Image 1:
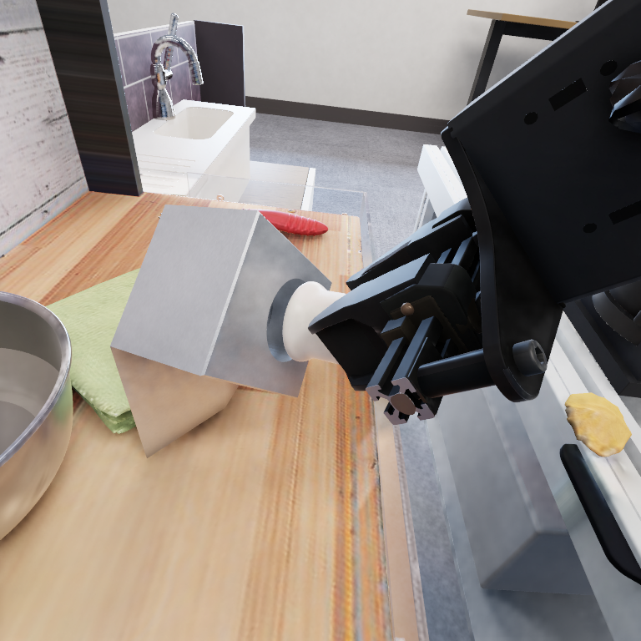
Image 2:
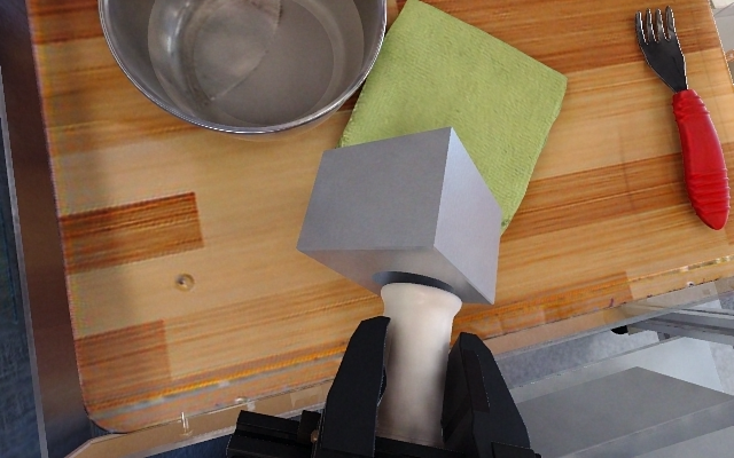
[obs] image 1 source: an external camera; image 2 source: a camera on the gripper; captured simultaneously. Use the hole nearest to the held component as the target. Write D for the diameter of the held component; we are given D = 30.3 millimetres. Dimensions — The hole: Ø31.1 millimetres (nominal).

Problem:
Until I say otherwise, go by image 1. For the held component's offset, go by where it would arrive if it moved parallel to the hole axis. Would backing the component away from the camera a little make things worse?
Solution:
Yes
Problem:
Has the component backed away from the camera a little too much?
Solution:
Yes
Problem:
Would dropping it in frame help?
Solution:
Yes
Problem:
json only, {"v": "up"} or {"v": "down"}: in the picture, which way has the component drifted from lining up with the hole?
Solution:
{"v": "up"}
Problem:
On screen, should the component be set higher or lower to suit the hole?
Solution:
lower
